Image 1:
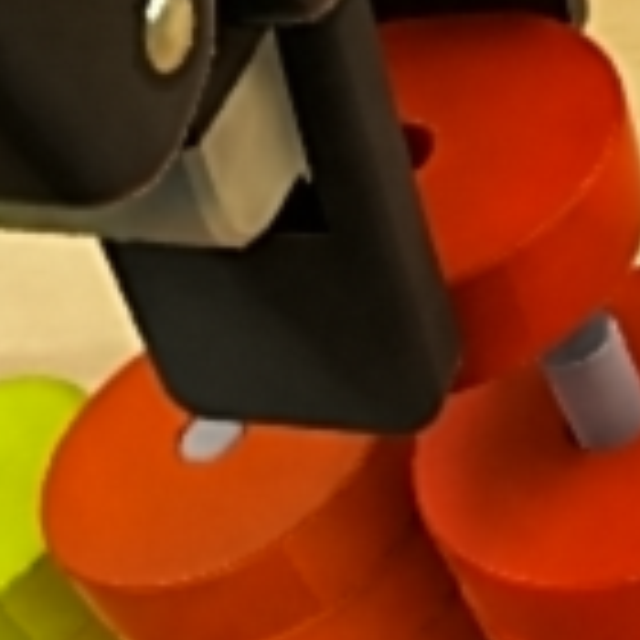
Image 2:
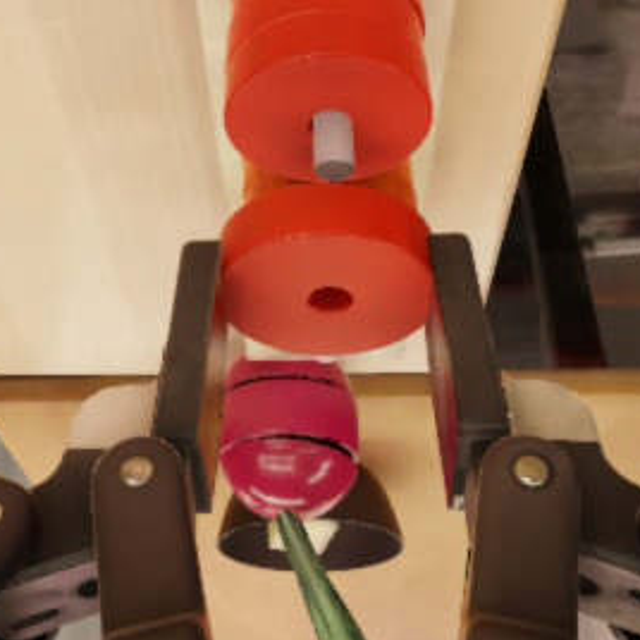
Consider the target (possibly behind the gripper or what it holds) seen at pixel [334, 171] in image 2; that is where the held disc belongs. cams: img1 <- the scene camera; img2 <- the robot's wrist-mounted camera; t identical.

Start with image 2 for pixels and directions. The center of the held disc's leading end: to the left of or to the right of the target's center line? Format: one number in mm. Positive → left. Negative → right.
2.1
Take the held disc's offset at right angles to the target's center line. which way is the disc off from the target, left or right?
left
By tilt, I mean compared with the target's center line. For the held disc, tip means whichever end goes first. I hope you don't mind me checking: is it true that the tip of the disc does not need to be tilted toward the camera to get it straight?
No
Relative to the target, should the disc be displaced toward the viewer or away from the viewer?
Toward the viewer
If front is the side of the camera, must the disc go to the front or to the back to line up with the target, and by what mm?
To the front, 9.8 mm.
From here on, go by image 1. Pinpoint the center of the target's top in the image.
(572, 333)
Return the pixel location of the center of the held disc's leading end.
(428, 245)
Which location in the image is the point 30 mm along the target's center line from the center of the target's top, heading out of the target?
(434, 37)
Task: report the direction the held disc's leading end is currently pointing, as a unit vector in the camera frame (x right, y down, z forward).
[0.30, 0.71, 0.63]
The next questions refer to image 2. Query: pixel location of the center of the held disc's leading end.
(325, 248)
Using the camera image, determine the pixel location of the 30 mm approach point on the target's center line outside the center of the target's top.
(341, 335)
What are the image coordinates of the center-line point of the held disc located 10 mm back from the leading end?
(326, 299)
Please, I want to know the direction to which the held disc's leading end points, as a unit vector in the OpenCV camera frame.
[0.04, -0.72, 0.70]
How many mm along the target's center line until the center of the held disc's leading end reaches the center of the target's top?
9.2 mm
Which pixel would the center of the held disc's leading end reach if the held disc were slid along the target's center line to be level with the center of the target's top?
(323, 203)
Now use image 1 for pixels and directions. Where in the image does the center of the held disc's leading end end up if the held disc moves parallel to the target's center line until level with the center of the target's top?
(469, 325)
